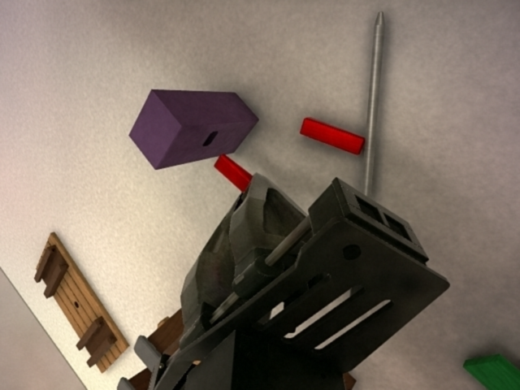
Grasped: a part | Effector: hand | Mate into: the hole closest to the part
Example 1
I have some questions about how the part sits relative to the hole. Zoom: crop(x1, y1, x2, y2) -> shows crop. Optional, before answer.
crop(170, 110, 270, 210)
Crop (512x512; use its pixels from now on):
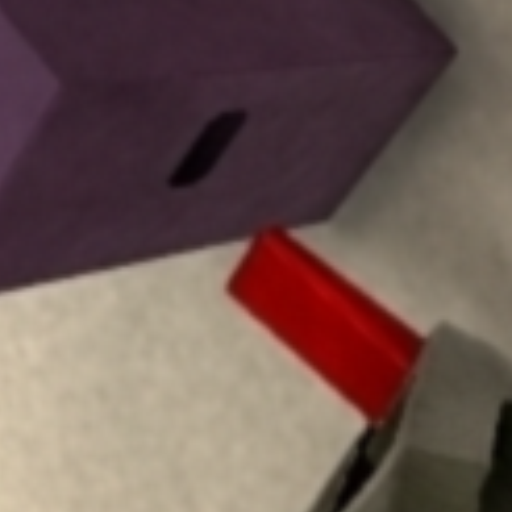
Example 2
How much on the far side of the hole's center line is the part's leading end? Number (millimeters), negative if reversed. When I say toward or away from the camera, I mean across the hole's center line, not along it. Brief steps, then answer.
Leading end at (245,255), hole at (207,149)
Gap along the axis ≈ 12.2 mm
Pushed straight in, it lands at (189,187)
Its miss has a component of 17.3 px away from the camera
Scale that way ≈ 3.15 px/mm
Offset = 17.3 / 3.15 = 5.5 mm
Answer: 5.5
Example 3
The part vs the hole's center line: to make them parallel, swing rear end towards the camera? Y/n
yes
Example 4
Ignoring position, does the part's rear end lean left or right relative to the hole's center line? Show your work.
Leading end at (245,255)
20 mm back along its center line: (364,352)
If it were straight, that would be at (340,369)
The difference has a component of 28.9 px right
At about 7.77 px/mm, that's 28.9 / 7.77 = 3.7 mm
Its rear end leans asin(3.7 / 20) = 11° that way, so its leading end points left
Answer: right
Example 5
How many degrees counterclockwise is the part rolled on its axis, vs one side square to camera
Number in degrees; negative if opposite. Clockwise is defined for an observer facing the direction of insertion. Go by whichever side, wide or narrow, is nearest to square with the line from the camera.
33
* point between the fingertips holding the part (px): (425,410)
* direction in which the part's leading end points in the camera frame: [-0.77, -0.64, 0.03]
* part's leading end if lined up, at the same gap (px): (265,218)
